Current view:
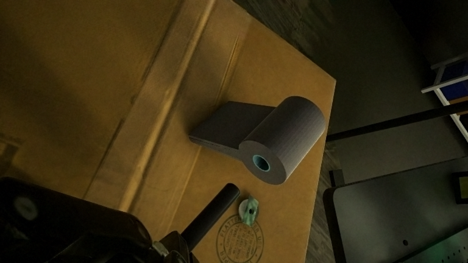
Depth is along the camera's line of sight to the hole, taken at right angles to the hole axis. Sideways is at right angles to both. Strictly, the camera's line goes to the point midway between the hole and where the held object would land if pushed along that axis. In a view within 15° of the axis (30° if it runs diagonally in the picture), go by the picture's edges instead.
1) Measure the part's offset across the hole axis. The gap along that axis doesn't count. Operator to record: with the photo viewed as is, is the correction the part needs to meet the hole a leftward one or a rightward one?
Rightward
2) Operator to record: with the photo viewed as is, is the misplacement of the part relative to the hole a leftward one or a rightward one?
Leftward
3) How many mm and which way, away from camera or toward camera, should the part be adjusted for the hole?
4 mm away from the camera.
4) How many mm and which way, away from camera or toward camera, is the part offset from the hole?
4 mm toward the camera.
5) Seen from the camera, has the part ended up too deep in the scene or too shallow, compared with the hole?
Too shallow
